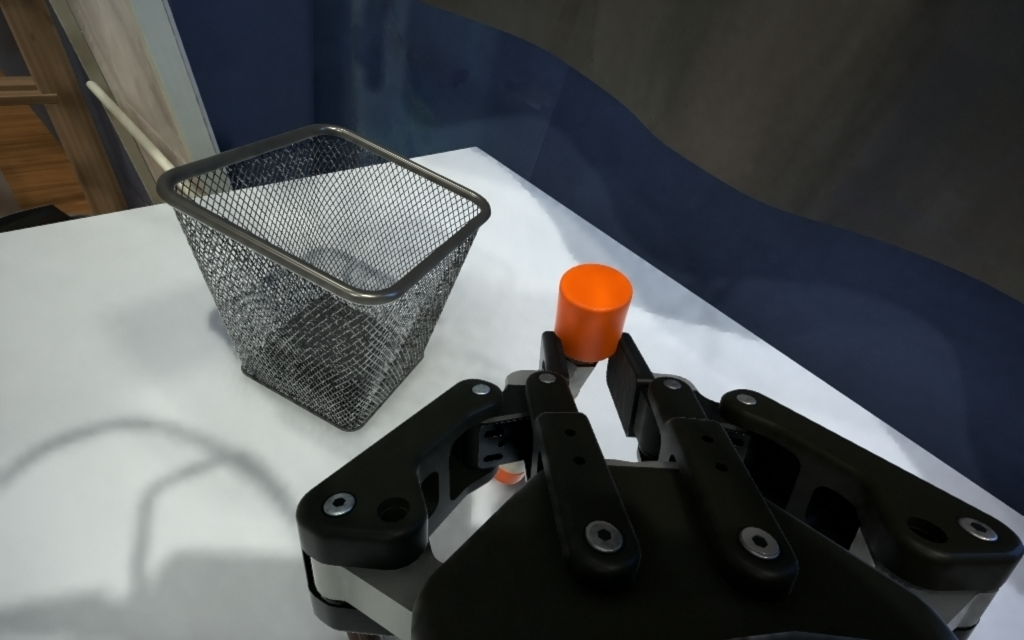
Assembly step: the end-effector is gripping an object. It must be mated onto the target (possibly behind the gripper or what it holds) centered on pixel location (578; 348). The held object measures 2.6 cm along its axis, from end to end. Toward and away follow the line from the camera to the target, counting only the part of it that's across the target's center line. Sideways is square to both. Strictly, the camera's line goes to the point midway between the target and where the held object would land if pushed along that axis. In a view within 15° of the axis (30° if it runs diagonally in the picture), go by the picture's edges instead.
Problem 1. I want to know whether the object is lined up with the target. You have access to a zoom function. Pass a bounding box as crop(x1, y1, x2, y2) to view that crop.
crop(520, 280, 650, 410)
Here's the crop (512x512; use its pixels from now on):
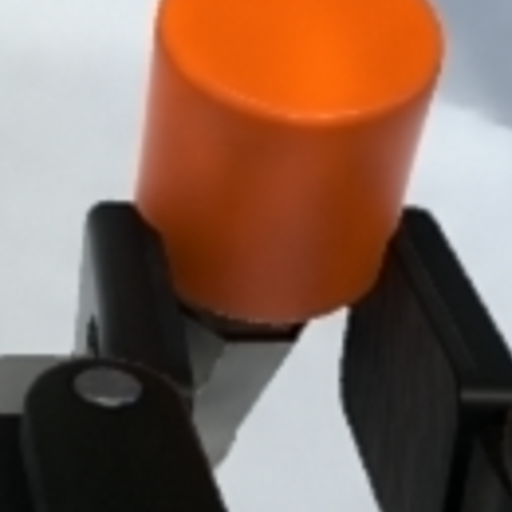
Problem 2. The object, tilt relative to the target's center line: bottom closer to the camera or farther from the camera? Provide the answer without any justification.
farther
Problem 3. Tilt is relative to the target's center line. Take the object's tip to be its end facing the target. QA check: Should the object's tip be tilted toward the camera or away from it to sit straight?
The tip should be tilted 8.7° toward the camera.
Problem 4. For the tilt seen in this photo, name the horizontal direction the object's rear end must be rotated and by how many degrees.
Right, 13.3°
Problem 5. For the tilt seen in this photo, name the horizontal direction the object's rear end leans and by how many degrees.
Left, 13.3°
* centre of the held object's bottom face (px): (259, 229)
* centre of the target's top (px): (231, 270)
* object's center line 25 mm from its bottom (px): (298, 31)
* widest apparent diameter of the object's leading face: 259 px
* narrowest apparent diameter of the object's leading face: 184 px
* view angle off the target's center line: 49.0 degrees
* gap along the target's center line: 6.1 mm
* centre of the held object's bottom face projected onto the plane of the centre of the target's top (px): (234, 271)
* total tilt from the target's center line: 15.8 degrees
